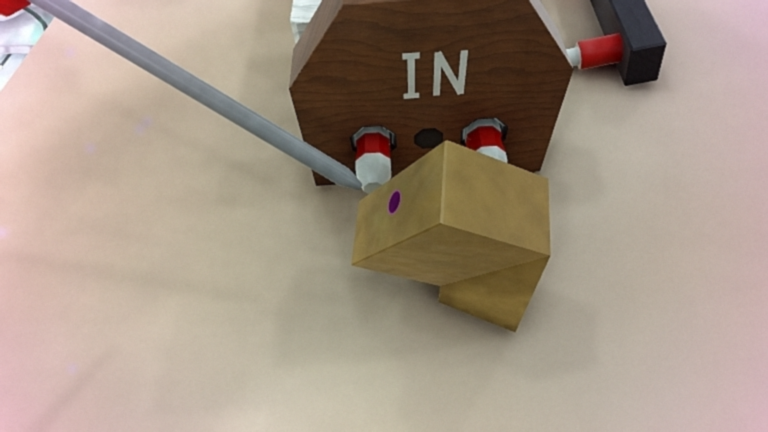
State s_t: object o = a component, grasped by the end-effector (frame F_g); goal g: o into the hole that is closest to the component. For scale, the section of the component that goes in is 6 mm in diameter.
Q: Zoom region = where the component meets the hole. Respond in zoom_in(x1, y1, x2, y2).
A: zoom_in(240, 120, 410, 290)
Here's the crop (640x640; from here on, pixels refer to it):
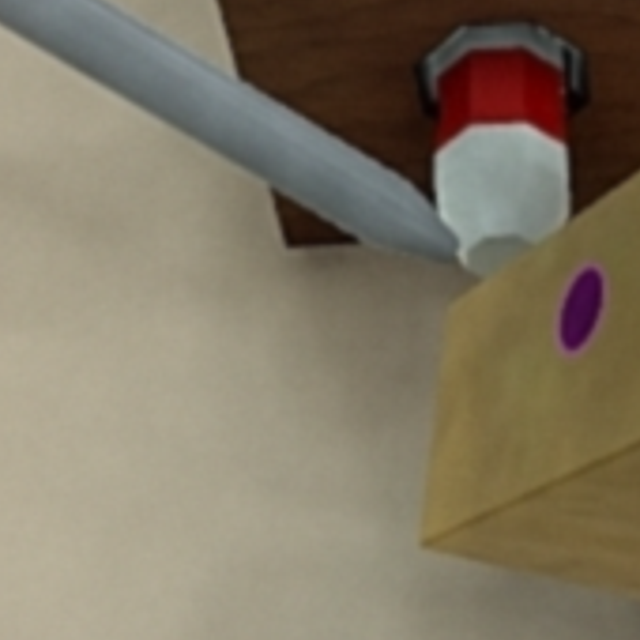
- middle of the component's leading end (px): x=455, y=253
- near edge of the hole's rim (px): x=598, y=314
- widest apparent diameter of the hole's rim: 86 px
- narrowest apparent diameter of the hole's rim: 36 px
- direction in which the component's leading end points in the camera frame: [0.85, 0.50, 0.19]
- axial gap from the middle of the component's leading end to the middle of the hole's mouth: 0.009 m
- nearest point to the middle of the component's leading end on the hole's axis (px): x=481, y=279
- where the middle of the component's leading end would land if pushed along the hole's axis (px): x=551, y=282
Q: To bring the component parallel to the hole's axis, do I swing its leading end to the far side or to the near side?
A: far side
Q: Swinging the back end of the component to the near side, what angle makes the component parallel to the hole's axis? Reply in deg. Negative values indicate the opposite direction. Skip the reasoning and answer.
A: +14
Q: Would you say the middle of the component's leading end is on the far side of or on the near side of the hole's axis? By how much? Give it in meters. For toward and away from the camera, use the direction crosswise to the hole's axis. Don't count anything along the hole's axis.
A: 0.007 m to the far side
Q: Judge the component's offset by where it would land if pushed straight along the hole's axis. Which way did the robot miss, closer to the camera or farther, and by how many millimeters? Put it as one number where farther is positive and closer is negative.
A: +7 mm
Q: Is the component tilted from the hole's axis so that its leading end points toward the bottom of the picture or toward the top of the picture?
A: down
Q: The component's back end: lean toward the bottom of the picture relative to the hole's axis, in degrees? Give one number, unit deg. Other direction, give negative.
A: -14
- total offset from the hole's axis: 0.007 m
